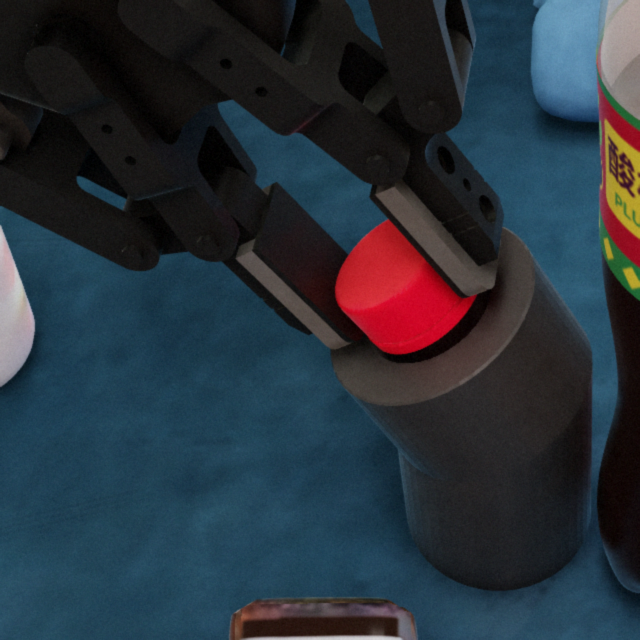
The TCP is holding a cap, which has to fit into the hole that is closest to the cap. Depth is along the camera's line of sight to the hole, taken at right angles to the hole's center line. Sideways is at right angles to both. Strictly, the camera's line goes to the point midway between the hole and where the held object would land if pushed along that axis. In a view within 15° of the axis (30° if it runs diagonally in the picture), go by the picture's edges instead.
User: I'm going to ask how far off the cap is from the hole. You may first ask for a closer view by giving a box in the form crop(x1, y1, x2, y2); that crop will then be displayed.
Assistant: crop(280, 190, 550, 460)
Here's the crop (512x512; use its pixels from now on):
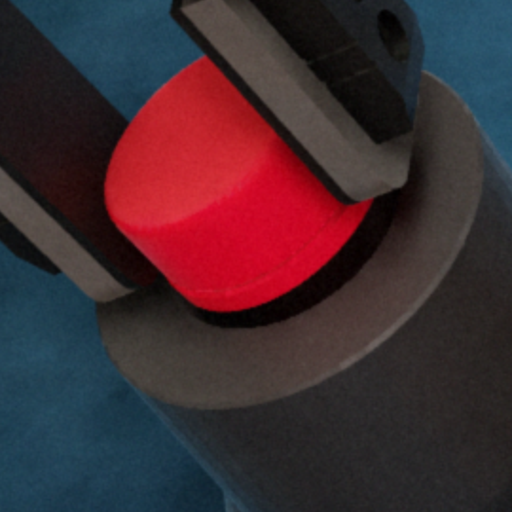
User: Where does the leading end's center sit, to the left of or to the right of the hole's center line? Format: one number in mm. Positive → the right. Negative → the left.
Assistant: 0.7
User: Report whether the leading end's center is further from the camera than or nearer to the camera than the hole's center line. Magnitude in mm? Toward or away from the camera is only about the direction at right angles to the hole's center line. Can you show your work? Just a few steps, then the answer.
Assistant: Leading end at [277, 211], hole at [281, 225]
Gap along the axis ≈ 3.2 mm
Pushed straight in, it lands at [290, 227]
Its miss has a component of 7.2 px nearer to the camera
Scale that way ≈ 5.23 px/mm
Offset = 7.2 / 5.23 = 1.4 mm
Answer: nearer, 1.4 mm
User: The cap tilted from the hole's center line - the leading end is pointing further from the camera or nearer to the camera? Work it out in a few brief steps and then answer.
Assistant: Leading end at [277, 211]
10 mm back along its center line: [231, 162]
If it were straight, that would be at [239, 162]
The difference has a component of 5.7 px further from the camera
At about 5.18 px/mm, that's 5.7 / 5.18 = 1.1 mm
Its rear end leans asin(1.1 / 10) = 6° that way, so its leading end points nearer to the camera
Answer: nearer
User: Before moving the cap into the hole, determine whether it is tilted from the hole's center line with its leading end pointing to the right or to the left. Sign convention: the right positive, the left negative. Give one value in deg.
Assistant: 4
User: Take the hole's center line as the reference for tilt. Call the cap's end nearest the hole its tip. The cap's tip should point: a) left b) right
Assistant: a
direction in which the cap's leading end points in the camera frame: [0.61, 0.60, 0.52]
